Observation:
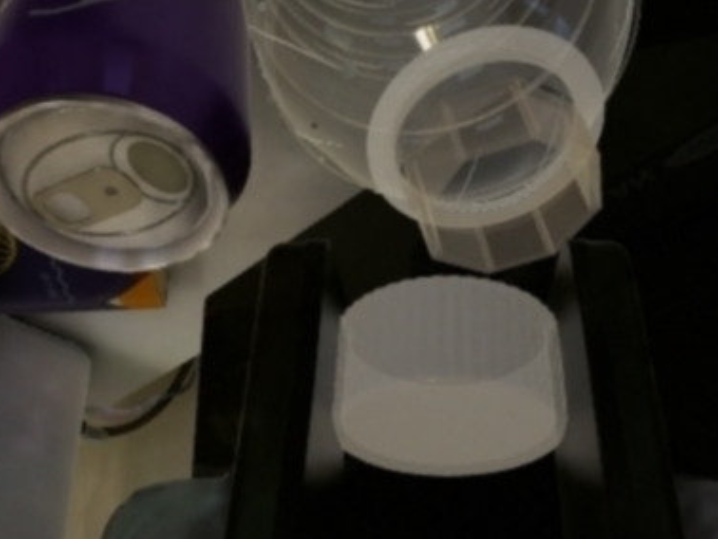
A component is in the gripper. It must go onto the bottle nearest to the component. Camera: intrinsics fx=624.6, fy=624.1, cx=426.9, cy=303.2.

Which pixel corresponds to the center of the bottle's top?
(511, 210)
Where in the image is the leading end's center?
(447, 341)
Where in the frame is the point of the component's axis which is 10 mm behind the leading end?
(447, 411)
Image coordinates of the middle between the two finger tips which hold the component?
(445, 283)
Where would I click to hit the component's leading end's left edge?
(342, 353)
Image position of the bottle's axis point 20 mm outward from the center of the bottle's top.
(561, 346)
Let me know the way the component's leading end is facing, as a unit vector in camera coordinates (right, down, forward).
[0.01, -0.82, 0.57]
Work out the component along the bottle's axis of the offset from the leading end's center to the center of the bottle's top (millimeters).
7.9
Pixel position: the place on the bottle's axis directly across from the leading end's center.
(529, 259)
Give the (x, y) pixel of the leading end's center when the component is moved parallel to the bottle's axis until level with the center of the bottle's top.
(435, 294)
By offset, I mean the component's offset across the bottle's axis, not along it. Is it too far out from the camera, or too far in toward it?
Too far out from the camera, 12.1 mm.
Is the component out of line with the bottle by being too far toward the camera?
No
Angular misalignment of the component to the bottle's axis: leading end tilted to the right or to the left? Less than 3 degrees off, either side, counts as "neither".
Right
